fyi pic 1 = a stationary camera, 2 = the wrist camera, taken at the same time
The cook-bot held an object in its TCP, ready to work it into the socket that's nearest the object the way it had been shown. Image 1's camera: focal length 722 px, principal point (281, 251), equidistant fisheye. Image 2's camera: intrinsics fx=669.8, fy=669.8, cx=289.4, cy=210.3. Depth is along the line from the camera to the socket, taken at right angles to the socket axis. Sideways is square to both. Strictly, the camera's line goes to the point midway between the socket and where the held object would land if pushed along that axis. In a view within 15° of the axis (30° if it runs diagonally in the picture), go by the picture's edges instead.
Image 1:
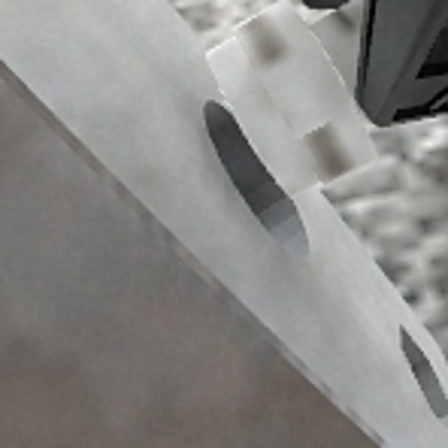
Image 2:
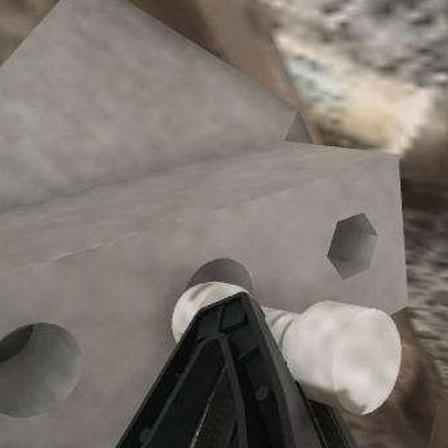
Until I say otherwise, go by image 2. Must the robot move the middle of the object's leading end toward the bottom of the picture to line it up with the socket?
No
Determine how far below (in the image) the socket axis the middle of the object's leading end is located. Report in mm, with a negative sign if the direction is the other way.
+6.2
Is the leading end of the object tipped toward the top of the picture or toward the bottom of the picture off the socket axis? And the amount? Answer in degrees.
Down, 8°
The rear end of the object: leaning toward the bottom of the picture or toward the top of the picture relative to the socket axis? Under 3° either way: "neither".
Up
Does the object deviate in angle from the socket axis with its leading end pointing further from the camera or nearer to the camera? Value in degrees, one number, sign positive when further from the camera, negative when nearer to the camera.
-1
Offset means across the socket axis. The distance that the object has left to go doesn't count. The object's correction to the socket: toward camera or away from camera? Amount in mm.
Away from camera, 3.9 mm.
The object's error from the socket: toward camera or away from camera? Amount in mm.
Toward camera, 3.9 mm.
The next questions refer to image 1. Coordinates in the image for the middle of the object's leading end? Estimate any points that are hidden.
(244, 128)
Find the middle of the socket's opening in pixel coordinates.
(258, 178)
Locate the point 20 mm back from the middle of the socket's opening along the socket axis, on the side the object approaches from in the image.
(417, 80)
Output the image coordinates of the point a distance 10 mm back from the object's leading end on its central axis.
(331, 78)
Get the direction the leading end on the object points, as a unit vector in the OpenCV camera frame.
[-0.86, 0.49, 0.11]
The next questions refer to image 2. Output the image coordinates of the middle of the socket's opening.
(218, 298)
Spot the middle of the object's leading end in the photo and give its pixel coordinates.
(201, 318)
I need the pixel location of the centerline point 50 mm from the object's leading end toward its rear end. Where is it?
(360, 359)
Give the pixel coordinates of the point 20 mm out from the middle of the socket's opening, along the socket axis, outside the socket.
(266, 321)
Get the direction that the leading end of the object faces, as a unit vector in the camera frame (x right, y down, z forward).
[-0.68, -0.03, 0.73]
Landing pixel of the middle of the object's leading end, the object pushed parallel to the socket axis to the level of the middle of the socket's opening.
(195, 315)
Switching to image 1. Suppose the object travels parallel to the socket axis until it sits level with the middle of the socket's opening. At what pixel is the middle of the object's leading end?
(222, 143)
